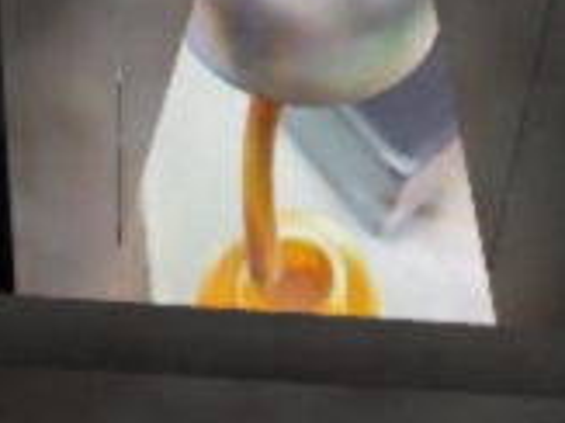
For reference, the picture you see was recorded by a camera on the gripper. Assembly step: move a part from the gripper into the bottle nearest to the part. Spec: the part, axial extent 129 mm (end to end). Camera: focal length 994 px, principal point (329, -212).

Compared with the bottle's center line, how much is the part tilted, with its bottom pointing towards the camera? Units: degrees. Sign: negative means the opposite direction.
7

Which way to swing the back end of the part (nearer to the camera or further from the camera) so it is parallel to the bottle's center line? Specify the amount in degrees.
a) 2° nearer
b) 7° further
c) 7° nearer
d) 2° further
c

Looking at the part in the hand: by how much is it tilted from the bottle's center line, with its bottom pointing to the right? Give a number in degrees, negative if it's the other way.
1

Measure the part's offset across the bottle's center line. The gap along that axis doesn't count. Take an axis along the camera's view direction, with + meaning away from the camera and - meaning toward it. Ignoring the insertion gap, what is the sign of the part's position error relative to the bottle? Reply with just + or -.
-

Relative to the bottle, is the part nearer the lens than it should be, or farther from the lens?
Nearer

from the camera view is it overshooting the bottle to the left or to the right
to the left

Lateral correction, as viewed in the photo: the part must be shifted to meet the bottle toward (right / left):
Right
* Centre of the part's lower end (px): (264, 273)
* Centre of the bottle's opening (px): (295, 275)
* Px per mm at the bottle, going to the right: 5.0
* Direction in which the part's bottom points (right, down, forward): [-0.09, 0.77, 0.64]
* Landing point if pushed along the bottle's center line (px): (263, 281)
